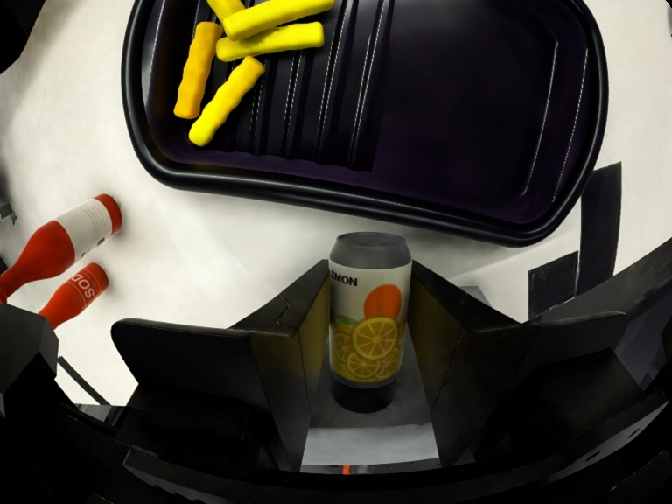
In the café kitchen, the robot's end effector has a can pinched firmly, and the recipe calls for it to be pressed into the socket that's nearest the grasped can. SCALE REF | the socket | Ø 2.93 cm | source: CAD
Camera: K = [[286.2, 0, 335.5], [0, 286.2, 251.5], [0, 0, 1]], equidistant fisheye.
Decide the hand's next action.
Swing the can's tail end 2° right and 12° to the near side, pivoting on its leading end. Shift the can 1.8 mm to the near side. Then push it straight in.
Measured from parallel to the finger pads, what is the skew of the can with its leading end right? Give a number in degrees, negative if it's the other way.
0
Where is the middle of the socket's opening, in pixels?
[363, 384]
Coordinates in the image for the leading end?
[364, 367]
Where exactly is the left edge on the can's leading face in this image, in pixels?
[330, 364]
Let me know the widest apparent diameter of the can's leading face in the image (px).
69 px
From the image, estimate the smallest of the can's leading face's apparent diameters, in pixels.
42 px
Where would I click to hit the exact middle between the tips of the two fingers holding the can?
[364, 272]
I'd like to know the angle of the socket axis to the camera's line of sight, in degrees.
37°
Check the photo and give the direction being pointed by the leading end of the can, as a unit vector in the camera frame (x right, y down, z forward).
[0.00, 0.97, 0.25]
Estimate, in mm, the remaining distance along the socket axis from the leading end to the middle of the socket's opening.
9.6 mm
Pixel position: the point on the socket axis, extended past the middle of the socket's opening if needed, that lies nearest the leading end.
[365, 370]
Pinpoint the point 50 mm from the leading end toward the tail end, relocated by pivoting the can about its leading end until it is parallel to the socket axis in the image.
[375, 258]
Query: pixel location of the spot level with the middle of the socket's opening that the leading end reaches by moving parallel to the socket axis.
[363, 381]
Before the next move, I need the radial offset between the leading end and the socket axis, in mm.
1.9 mm
